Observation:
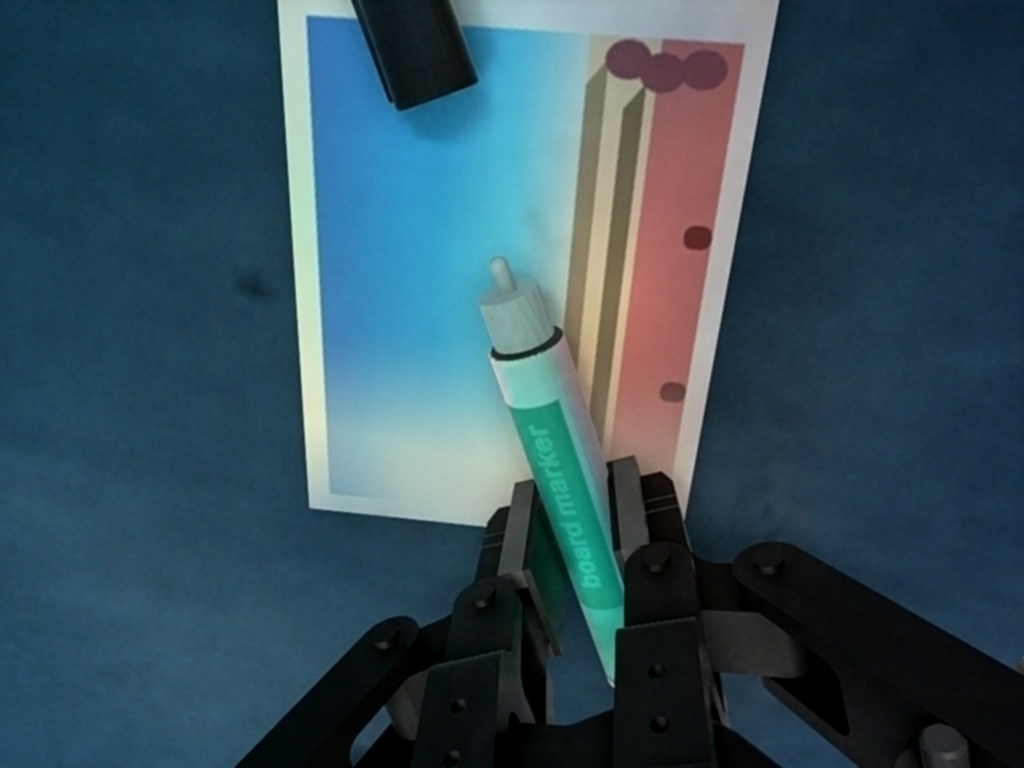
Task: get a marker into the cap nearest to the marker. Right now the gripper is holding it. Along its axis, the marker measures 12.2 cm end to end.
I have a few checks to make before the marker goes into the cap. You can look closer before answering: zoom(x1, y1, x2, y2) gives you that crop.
zoom(170, 0, 760, 590)
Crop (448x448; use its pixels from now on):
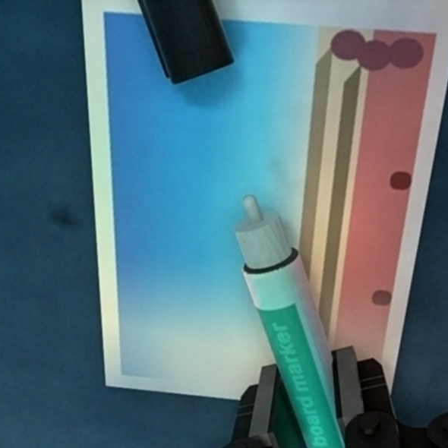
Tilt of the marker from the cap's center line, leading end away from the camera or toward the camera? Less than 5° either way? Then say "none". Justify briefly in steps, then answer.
Leading end at [247, 194]
50 mm back along its center line: [302, 354]
If it were straight, that would be at [304, 358]
The difference has a component of 4.1 px away from the camera
At about 1.67 px/mm, that's 4.1 / 1.67 = 2.5 mm
Its back end leans asin(2.5 / 50) = 3° that way, so its leading end points toward the camera
So: none
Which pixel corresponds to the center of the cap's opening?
[204, 74]
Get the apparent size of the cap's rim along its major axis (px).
57 px
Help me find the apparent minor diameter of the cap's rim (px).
1 px
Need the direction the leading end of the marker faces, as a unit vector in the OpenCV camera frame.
[-0.31, -0.86, -0.41]
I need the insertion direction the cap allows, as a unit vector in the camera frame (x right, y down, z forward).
[-0.32, -0.88, -0.36]
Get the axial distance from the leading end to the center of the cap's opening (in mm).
30.5 mm
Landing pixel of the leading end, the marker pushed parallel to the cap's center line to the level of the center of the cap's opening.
[205, 73]
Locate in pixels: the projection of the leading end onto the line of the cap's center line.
[244, 190]
